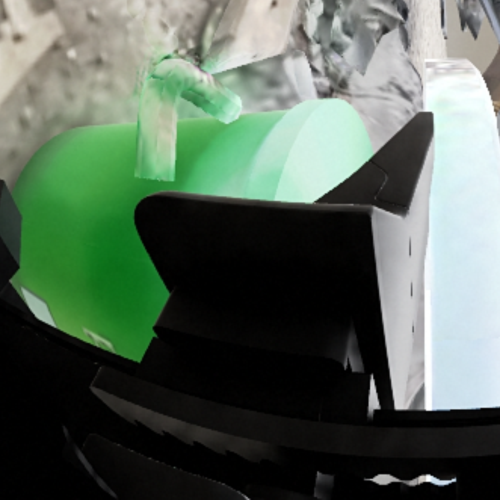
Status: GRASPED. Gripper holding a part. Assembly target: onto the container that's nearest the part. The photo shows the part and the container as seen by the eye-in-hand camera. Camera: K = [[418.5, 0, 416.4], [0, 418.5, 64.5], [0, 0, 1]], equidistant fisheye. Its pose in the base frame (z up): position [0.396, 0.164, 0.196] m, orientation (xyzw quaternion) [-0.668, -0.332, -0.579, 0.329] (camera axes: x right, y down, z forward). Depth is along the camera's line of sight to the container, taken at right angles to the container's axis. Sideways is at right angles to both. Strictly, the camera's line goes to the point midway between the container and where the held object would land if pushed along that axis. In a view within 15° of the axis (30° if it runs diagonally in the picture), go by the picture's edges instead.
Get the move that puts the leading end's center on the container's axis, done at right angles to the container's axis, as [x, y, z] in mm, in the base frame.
[19.0, 16.9, 0.0]
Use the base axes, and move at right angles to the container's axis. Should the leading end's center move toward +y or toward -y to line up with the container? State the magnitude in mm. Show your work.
Move toward the bottom of the picture ≈ -7.5 mm, along [0.41, -0.91, 0.00]
Move away from the viewer ≈ 24.3 mm, along [0.91, 0.41, 0.00]
y: -7.5 × -0.91 + 24.3 × 0.41 = 16.8 mm
Final answer: +y, 16.8 mm
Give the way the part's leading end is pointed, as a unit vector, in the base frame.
[-0.10, -0.06, -0.99]
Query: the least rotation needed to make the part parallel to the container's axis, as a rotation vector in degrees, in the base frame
[4, -6, 0]
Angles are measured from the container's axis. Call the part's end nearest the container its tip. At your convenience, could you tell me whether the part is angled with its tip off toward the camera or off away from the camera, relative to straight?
Toward
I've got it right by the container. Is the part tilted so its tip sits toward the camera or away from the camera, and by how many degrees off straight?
Tip toward the camera, 7°
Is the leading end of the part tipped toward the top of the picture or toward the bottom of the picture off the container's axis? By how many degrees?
down, 1°
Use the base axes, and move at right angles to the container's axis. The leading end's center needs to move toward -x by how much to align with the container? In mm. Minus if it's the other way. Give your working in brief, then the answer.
Move toward the bottom of the picture ≈ -7.5 mm, along [0.41, -0.91, 0.00]
Move away from the viewer ≈ 24.3 mm, along [0.91, 0.41, 0.00]
x: -7.5 × 0.41 + 24.3 × 0.91 = 19.0 mm
Final answer: -19.0
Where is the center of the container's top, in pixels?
(348, 284)
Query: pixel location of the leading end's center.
(426, 301)
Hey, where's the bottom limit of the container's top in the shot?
(344, 455)
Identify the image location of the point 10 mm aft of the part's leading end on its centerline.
(448, 301)
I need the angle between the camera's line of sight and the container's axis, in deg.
74°
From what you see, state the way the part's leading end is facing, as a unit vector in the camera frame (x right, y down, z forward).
[-1.00, 0.01, 0.01]
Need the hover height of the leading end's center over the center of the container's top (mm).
43.1 mm
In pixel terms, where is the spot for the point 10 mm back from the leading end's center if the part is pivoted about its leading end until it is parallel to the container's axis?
(448, 301)
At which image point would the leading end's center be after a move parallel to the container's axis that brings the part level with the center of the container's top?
(333, 297)
